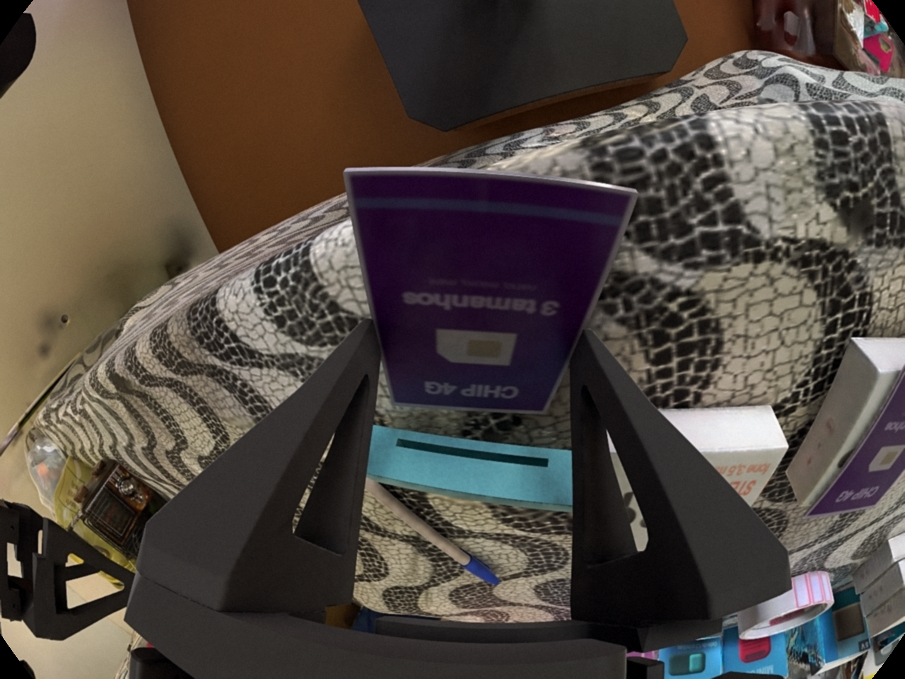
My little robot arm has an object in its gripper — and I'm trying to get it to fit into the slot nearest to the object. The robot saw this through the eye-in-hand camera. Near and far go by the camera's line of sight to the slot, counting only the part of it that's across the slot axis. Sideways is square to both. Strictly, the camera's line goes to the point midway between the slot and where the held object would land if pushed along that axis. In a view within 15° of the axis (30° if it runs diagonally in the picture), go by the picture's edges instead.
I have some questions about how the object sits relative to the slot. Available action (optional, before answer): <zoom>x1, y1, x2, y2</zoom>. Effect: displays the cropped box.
<zoom>210, 110, 630, 530</zoom>
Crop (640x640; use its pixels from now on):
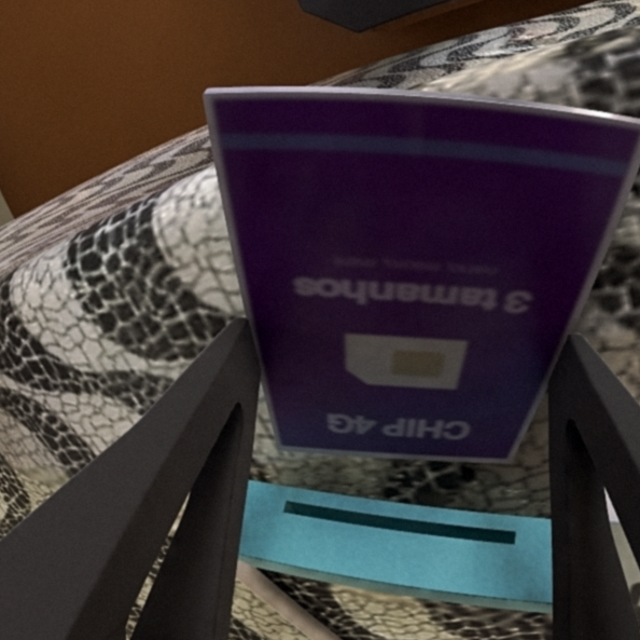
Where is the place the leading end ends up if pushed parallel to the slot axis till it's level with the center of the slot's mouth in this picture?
[398, 464]
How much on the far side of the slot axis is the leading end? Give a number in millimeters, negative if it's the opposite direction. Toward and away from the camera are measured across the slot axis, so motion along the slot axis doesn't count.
13.6
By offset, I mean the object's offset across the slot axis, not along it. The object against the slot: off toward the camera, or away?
away
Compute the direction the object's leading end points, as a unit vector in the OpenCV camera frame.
[-0.02, 0.61, 0.79]
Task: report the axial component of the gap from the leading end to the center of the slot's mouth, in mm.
6.4 mm
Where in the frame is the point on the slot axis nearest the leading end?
[391, 517]
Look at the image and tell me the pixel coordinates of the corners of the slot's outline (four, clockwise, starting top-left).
[286, 500], [515, 531], [514, 544], [283, 512]
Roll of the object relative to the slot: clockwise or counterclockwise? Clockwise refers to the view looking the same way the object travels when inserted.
counterclockwise
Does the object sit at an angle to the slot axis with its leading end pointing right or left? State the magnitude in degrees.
left, 14°
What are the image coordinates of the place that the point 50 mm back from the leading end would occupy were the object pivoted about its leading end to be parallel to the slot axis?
[348, 348]
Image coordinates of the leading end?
[394, 455]
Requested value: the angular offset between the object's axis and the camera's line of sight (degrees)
27°
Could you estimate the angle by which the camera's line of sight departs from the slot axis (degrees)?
16°
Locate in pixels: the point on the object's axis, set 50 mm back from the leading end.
[410, 319]
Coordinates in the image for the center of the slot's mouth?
[395, 523]
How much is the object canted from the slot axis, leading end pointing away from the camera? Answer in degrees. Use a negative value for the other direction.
-1
